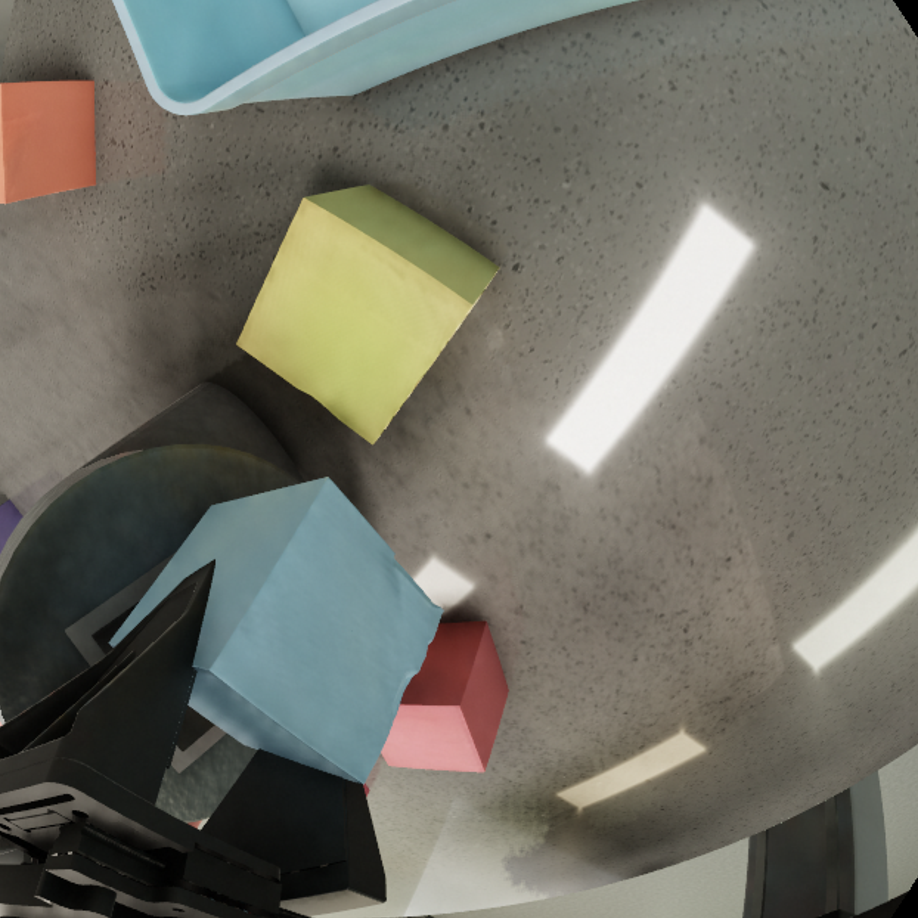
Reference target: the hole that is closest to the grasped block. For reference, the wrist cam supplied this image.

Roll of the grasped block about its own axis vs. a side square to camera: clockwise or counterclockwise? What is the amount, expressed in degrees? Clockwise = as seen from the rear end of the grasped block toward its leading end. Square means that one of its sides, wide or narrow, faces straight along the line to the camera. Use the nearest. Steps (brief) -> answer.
Across its leading end, its midline runs from (179, 699) to (267, 562)
Square to the camera, that would run from (217, 712) to (234, 544)
So it's rolled about 31° clockwise
Answer: clockwise, 31 degrees

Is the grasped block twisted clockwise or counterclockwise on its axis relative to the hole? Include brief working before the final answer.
Across its leading end, its midline runs from (179, 699) to (267, 562)
Matched to the hole, that would run from (165, 685) to (278, 576)
So it's rolled about 14° counterclockwise
Answer: counterclockwise

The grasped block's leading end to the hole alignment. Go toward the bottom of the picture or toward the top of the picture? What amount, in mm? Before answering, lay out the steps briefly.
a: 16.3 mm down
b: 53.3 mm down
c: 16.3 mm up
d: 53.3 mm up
Leading end at (226, 628), hole at (199, 651)
Gap along the axis ≈ 25.5 mm
Pushed straight in, it lands at (196, 612)
Its miss has a component of 39.6 px toward the top of the picture
Scale that way ≈ 2.43 px/mm
Offset = 39.6 / 2.43 = 16.3 mm
Answer: a

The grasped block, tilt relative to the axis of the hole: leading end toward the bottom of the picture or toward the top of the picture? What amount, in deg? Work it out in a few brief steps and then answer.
Leading end at (226, 628)
50 mm back along its center line: (325, 636)
If it were straight, that would be at (308, 669)
The difference has a component of 28.5 px toward the top of the picture
At about 3.42 px/mm, that's 28.5 / 3.42 = 8.3 mm
Its rear end leans asin(8.3 / 50) = 10° that way, so its leading end points toward the bottom of the picture
Answer: down, 10 degrees

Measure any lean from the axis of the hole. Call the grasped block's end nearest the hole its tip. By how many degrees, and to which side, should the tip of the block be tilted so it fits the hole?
7° to the right

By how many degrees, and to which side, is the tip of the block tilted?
7° to the left

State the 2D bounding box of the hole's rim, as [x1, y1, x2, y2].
[91, 542, 290, 752]
